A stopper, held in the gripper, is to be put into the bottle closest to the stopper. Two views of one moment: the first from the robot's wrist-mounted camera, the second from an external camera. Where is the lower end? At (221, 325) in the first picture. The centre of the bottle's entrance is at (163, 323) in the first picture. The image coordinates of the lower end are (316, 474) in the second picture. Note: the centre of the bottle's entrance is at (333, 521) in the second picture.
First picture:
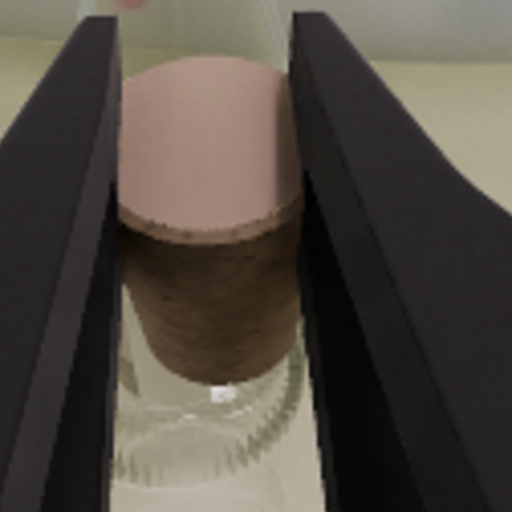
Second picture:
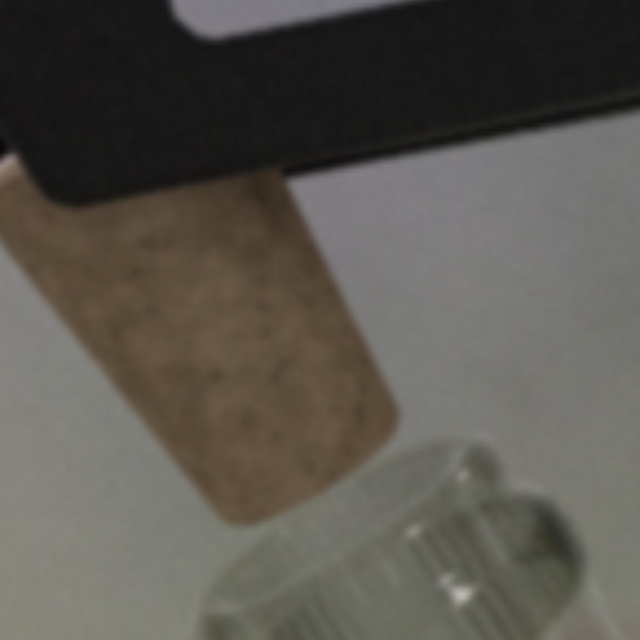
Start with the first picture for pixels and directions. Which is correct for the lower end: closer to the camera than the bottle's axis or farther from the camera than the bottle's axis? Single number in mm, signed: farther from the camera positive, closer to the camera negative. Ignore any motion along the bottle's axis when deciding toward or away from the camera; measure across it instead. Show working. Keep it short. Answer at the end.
The first picture: lower end at (221, 325), bottle at (163, 323)
The second picture: lower end at (316, 474), bottle at (333, 521)
Let g be the gap along the axis, d the offset away from the first picture's camera, and s the offset to the right in the first picture
s ≈ 6.3 mm
In the first picture it looks -1.1 mm out along the axis: 0.53 g + 0.85 d - 0.04 s = -1.1
In the second picture it looks 3.9 mm out along the axis: 0.98 g - 0.05 d + 0.2 s = 3.9
Solving: g = 2.6 mm, d = -2.6 mm
Final answer: -2.6
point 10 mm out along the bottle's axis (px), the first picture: (156, 275)
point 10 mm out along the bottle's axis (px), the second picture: (263, 415)
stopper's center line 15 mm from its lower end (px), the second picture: (216, 316)
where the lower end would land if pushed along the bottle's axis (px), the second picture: (333, 500)
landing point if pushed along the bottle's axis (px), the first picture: (222, 336)

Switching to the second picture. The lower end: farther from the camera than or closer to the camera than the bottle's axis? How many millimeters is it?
6.8 mm farther
